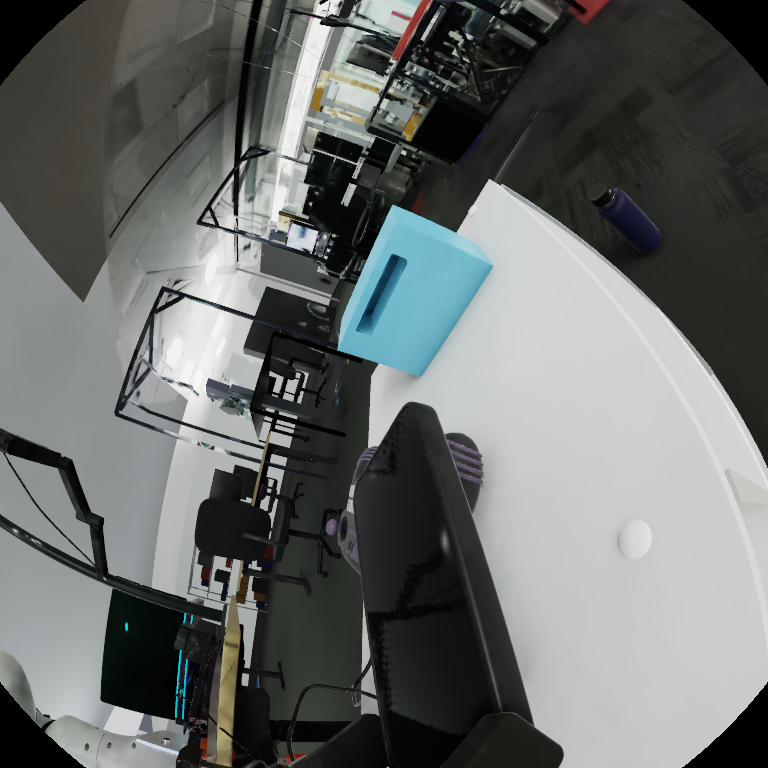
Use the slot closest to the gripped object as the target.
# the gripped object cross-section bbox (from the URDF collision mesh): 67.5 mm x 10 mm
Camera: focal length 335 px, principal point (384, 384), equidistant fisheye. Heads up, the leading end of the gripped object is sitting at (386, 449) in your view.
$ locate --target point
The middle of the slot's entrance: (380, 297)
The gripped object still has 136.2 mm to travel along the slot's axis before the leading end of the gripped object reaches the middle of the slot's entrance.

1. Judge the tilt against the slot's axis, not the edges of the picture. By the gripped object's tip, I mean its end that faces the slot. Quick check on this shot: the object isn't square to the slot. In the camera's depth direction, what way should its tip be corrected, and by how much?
Toward the camera, 4°
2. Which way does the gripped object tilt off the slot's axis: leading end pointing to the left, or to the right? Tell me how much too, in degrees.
Left, 6 degrees
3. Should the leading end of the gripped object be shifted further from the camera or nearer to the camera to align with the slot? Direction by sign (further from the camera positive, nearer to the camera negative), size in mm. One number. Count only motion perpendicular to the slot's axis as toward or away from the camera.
+0.4
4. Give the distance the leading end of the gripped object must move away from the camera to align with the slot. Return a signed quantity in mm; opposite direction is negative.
+0.4
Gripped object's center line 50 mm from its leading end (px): (406, 557)
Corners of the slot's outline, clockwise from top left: (391, 253), (409, 260), (370, 336), (355, 330)
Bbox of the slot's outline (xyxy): [355, 253, 409, 336]
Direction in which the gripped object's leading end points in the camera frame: [-0.14, -0.63, 0.77]
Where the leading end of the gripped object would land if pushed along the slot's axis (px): (380, 296)
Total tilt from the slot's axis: 7 degrees
